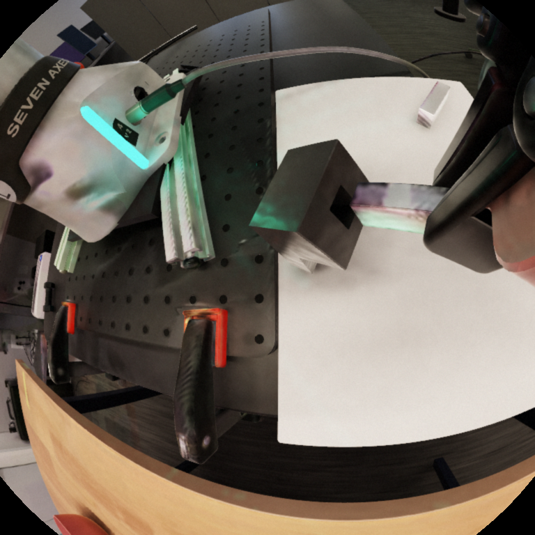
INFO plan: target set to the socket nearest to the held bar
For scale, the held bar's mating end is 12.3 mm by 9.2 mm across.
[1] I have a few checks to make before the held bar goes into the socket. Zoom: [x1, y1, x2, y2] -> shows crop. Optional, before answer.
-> [300, 110, 460, 270]
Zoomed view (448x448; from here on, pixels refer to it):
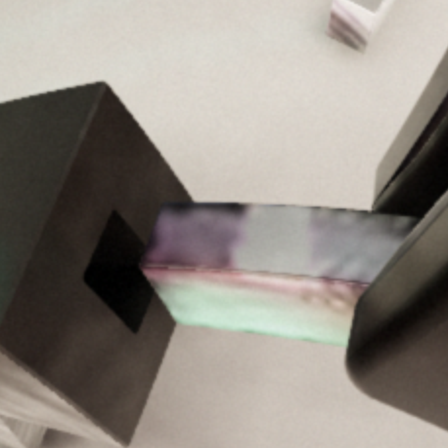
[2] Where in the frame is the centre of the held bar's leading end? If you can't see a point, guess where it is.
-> [169, 263]
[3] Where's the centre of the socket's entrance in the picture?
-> [125, 273]
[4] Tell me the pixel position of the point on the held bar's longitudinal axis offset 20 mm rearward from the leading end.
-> [345, 280]
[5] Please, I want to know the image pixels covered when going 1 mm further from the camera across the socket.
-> 4.7
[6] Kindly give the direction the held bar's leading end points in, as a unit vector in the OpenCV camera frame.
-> [-0.66, -0.20, 0.72]
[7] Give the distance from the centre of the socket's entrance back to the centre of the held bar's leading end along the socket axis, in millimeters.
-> 9 mm
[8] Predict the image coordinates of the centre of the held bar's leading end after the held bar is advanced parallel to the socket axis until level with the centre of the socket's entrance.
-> [108, 260]
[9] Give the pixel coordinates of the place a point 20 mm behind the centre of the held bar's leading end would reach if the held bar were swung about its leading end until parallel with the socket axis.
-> [340, 277]
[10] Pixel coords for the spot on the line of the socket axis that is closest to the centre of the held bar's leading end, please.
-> [185, 276]
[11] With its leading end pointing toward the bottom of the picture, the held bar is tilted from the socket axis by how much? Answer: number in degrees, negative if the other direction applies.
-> -1
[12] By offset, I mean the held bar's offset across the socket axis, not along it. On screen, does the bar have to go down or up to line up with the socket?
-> Down
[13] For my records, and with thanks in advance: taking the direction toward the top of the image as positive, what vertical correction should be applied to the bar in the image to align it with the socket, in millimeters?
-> -1 mm
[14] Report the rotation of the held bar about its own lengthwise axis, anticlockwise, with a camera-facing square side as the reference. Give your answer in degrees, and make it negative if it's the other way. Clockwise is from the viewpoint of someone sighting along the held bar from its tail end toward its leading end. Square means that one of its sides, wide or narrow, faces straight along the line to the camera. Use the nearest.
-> -33
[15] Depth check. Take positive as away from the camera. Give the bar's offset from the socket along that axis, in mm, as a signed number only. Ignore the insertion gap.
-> -4
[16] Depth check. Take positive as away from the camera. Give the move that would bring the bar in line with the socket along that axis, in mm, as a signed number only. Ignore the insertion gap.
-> +4
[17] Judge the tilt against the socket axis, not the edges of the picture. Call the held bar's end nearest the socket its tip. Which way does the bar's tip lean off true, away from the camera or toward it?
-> Toward
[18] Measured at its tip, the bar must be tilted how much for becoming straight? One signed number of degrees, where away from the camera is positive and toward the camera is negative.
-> +6°
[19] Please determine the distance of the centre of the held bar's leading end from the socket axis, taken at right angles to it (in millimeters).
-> 4 mm
